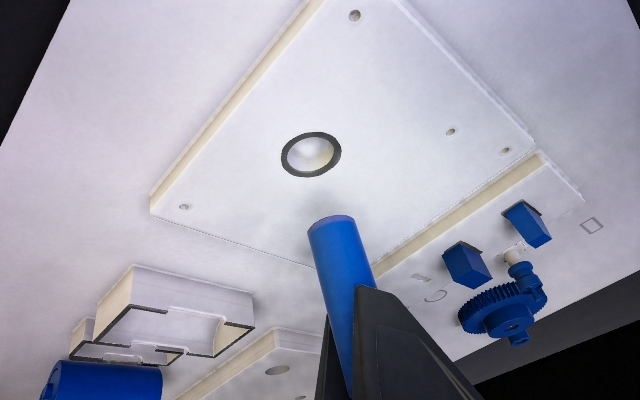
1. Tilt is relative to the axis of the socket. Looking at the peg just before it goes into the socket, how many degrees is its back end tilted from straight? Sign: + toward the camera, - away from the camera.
-9.2°

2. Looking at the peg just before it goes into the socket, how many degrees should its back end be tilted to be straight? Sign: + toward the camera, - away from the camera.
+9.2°

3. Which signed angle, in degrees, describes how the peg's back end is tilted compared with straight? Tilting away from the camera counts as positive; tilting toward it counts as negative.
+9.2°

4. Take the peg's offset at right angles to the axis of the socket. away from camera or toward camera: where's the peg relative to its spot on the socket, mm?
away from camera, 4 mm
